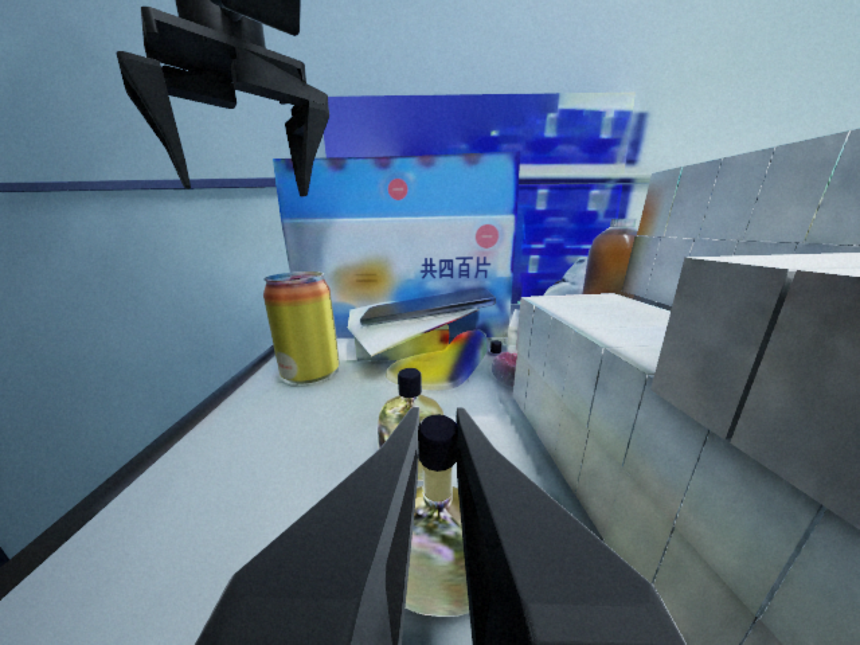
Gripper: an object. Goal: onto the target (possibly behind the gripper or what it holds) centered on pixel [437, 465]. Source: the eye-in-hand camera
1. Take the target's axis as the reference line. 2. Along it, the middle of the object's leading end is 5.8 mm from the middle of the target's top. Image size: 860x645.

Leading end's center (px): [438, 455]
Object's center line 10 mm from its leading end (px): [438, 435]
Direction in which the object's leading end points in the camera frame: [0.01, 0.91, 0.40]
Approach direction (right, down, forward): [0.02, 0.95, 0.32]
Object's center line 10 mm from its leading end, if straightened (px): [437, 433]
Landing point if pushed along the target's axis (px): [438, 467]
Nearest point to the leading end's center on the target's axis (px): [437, 454]
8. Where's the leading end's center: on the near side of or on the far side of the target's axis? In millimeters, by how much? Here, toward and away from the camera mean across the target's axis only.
1 mm to the near side
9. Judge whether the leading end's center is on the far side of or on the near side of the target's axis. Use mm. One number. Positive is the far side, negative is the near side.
-1
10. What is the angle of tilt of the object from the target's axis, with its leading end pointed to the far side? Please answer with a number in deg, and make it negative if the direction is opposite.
5.3
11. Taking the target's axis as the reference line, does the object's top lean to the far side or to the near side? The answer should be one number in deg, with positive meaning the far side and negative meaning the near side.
-5.3
